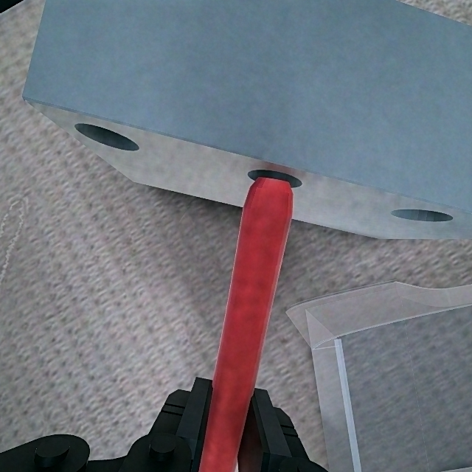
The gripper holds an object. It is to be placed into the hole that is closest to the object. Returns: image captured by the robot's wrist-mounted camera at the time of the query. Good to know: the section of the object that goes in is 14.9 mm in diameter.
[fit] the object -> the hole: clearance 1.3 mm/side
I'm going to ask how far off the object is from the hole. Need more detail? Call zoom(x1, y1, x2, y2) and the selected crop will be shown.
zoom(150, 70, 400, 320)
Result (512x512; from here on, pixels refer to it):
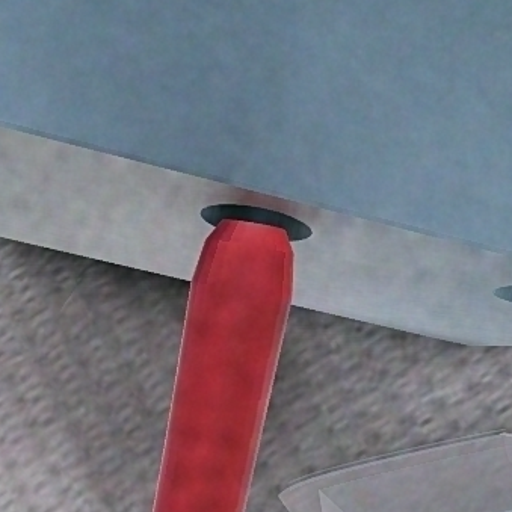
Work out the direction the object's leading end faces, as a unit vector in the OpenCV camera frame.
[0.19, -0.97, -0.17]
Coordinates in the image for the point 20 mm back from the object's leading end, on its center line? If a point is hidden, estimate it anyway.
(225, 358)
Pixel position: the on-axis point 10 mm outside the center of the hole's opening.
(241, 287)
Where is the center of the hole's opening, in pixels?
(255, 224)
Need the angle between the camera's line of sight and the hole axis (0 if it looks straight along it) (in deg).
74
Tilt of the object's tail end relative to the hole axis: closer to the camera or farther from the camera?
Farther
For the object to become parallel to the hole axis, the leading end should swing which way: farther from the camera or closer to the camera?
Farther
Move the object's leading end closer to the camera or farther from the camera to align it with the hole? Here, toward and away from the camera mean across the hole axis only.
Farther
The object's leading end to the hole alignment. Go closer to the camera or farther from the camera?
Farther
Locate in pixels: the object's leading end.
(254, 224)
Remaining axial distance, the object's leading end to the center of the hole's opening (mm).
1.8 mm
